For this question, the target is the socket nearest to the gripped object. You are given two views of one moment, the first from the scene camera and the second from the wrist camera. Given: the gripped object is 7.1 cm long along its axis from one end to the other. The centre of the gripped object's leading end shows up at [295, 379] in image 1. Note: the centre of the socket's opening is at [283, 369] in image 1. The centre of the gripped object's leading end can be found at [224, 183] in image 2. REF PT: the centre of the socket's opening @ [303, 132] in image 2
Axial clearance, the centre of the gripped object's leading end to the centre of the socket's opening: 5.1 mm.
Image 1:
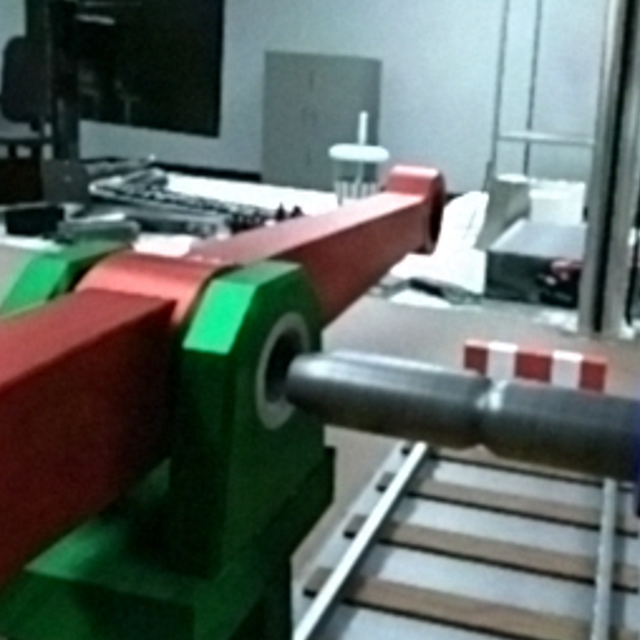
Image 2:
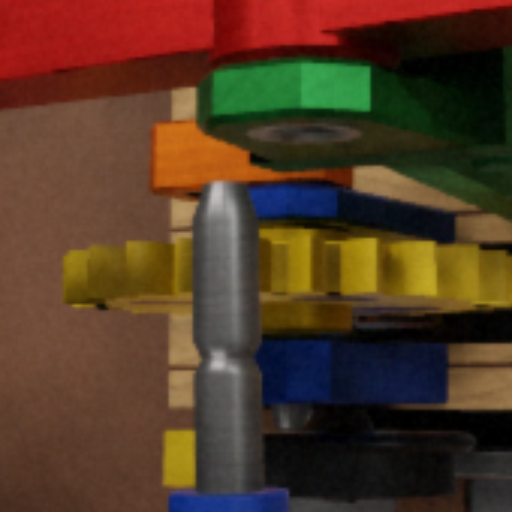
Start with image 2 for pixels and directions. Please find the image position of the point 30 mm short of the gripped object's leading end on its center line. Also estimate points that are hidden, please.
[229, 476]
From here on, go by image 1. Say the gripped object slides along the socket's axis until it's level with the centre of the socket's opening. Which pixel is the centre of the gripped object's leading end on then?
[245, 371]
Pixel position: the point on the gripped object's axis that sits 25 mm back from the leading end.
[566, 428]
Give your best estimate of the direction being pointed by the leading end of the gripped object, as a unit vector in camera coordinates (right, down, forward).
[-0.98, -0.13, 0.17]
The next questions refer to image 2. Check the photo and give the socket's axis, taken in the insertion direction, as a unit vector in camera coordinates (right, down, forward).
[0.00, -0.99, 0.13]
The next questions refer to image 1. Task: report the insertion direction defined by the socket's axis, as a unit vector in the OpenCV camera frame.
[-0.98, -0.11, 0.18]
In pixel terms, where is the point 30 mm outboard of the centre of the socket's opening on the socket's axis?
[570, 414]
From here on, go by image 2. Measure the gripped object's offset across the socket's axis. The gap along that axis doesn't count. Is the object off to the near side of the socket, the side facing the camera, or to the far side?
far
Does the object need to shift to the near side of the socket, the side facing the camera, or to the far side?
near
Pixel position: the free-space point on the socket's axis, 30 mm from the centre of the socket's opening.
[305, 426]
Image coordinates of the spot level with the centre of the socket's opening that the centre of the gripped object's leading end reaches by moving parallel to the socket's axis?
[224, 135]
